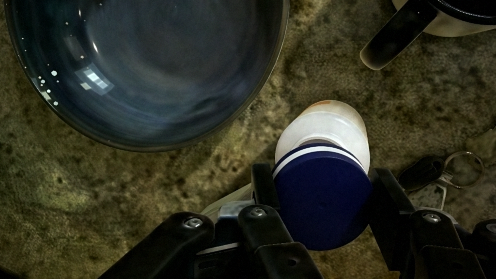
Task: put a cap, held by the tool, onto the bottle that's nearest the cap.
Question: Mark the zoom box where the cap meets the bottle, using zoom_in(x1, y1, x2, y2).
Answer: zoom_in(240, 90, 400, 250)
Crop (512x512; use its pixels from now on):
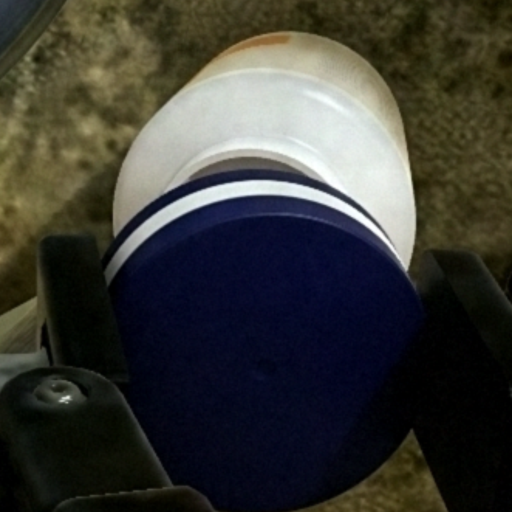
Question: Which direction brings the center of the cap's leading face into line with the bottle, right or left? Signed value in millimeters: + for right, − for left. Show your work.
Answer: Leading end at (246, 320), bottle at (249, 251)
Gap along the axis ≈ 40.0 mm
Pushed straight on, it lands at (269, 246)
Its miss has a component of 19.0 px right
Scale that way ≈ 6.66 px/mm
Offset = 19.0 / 6.66 = 2.9 mm
So: -2.9
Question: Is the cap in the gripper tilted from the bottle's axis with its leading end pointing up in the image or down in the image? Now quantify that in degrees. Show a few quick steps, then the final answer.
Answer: Leading end at (246, 320)
10 mm back along its center line: (259, 357)
If it were straight, that would be at (239, 344)
The difference has a component of 12.2 px down in the image
At about 8.21 px/mm, that's 12.2 / 8.21 = 1.5 mm
Its back end leans asin(1.5 / 10) = 9° that way, so its leading end points up in the image
So: Up, 9°
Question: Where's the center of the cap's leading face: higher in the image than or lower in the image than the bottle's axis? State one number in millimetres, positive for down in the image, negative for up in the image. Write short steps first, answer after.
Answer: Leading end at (246, 320), bottle at (249, 251)
Gap along the axis ≈ 40.0 mm
Pushed straight on, it lands at (269, 246)
Its miss has a component of 6.1 px up in the image
Scale that way ≈ 6.43 px/mm
Offset = 6.1 / 6.43 = 0.9 mm
So: -0.9
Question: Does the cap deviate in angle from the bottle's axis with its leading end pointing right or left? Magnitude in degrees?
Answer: Left, 13°
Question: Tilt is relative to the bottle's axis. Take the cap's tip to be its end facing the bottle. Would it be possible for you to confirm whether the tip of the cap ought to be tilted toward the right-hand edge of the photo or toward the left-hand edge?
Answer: It ought to be tilted toward the right-hand edge.
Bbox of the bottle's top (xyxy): [146, 147, 357, 352]
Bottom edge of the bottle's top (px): (247, 352)
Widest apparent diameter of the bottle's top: 213 px
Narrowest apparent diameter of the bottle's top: 199 px
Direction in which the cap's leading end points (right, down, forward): [0.00, -0.32, 0.95]
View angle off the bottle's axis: 14°
